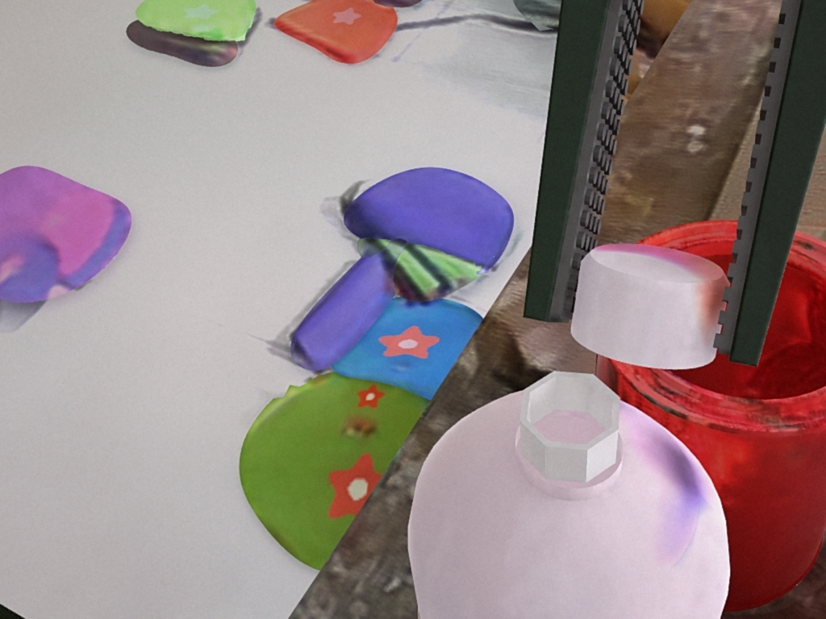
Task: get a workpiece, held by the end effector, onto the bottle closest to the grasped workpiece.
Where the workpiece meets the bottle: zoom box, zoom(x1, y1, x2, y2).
zoom(460, 200, 810, 550)
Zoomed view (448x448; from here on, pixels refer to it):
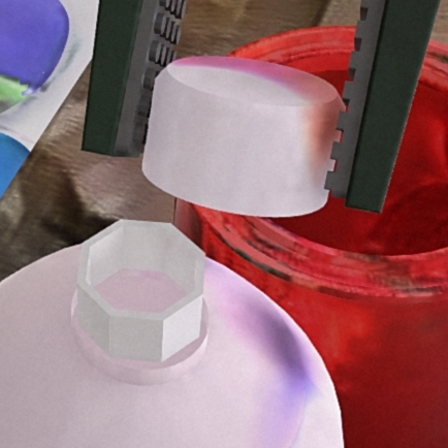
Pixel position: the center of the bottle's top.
(141, 267)
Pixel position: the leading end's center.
(233, 180)
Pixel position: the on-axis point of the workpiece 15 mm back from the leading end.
(248, 85)
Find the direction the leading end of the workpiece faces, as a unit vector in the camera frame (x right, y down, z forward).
[-0.07, 0.94, 0.34]
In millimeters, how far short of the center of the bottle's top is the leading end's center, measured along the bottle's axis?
26.7 mm
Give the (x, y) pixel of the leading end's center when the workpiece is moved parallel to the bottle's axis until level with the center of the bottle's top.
(221, 288)
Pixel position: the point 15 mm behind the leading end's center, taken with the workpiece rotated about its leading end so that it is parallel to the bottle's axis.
(240, 108)
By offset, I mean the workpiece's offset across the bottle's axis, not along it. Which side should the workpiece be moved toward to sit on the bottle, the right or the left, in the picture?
left
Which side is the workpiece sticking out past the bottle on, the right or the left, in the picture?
right
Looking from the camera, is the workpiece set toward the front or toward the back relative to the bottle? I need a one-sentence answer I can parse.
It is set toward the front.
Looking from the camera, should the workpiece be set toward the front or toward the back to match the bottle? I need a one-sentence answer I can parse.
It should be set toward the back.
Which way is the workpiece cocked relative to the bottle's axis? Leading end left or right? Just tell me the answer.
Left
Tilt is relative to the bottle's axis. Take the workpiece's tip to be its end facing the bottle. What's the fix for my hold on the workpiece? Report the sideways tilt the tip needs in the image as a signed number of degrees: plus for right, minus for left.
4°
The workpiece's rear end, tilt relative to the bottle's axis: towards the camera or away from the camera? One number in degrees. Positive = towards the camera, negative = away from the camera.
-27
